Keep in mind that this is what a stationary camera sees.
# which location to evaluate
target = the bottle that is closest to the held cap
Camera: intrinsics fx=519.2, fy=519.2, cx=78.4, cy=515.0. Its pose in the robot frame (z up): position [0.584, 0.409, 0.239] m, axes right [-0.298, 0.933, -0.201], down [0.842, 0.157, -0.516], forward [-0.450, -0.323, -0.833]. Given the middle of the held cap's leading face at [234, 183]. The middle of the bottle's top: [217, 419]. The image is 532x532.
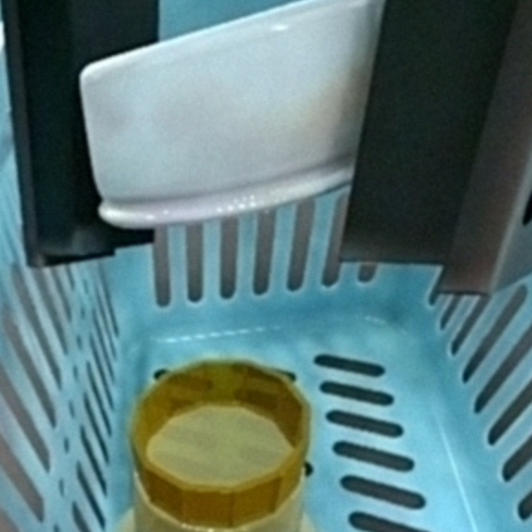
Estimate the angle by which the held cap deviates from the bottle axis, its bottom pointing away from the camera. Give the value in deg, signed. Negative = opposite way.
-17
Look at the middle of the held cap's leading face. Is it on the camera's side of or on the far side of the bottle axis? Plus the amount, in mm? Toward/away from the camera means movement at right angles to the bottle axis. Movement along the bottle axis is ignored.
far side, 14 mm
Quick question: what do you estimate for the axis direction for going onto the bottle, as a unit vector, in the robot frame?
[0.00, 0.00, -1.00]
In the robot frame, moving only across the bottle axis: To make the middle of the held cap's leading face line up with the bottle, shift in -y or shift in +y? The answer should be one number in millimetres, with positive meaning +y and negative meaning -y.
1
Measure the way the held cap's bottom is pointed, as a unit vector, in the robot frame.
[0.28, 0.12, -0.95]
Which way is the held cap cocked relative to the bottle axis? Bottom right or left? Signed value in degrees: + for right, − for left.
5
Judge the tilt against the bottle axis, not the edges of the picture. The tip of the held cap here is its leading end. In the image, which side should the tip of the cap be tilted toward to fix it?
Left
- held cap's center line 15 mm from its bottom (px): [230, 46]
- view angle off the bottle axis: 41 degrees
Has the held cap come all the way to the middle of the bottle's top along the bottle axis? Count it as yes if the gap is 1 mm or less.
no
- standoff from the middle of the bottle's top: 35 mm
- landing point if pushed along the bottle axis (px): [226, 366]
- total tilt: 18 degrees
